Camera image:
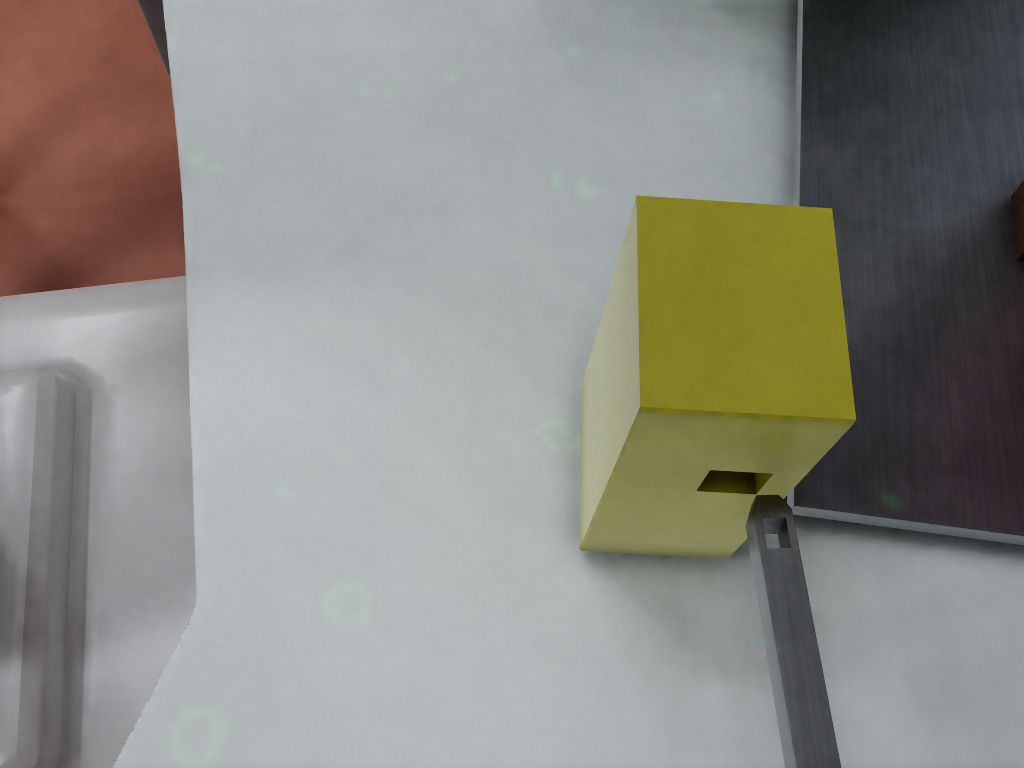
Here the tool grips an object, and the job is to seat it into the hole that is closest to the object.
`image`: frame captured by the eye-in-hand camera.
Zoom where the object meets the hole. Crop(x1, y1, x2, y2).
crop(620, 420, 890, 690)
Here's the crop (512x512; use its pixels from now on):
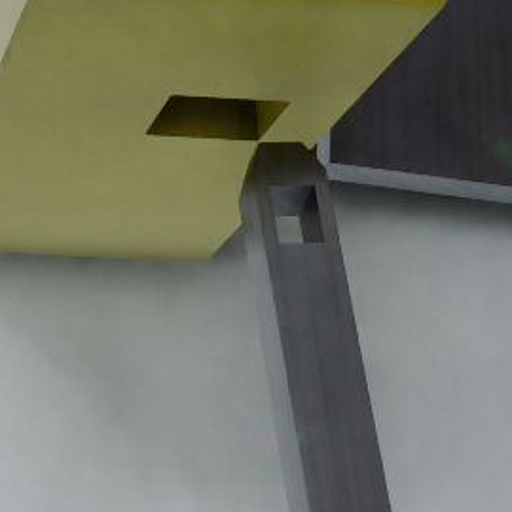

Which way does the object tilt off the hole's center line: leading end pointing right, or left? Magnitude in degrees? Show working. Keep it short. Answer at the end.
Leading end at [275, 151]
30 mm back along its center line: [322, 418]
If it were straight, that would be at [294, 427]
The difference has a component of 28.0 px right
At about 10.08 px/mm, that's 28.0 / 10.08 = 2.8 mm
Its tail end leans asin(2.8 / 30) = 5° that way, so its leading end points left
Answer: left, 5 degrees

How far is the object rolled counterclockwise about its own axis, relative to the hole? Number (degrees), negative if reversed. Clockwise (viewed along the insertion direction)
+4

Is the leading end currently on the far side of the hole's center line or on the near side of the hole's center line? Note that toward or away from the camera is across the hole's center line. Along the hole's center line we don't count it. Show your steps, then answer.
Leading end at [275, 151], hole at [215, 118]
Gap along the axis ≈ 5.7 mm
Pushed straight in, it lands at [271, 102]
Its miss has a component of 14.2 px to the near side
Scale that way ≈ 3.04 px/mm
Offset = 14.2 / 3.04 = 4.7 mm
Answer: near side

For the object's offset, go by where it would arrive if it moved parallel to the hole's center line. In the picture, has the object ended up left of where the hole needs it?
No

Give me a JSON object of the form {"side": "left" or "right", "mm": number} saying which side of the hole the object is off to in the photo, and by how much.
{"side": "right", "mm": 6.2}

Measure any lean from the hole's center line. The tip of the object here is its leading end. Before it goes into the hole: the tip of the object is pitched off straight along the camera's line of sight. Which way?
Away from the lens

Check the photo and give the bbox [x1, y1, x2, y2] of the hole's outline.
[144, 94, 291, 141]

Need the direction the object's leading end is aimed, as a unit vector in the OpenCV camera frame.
[-0.03, -0.84, 0.54]
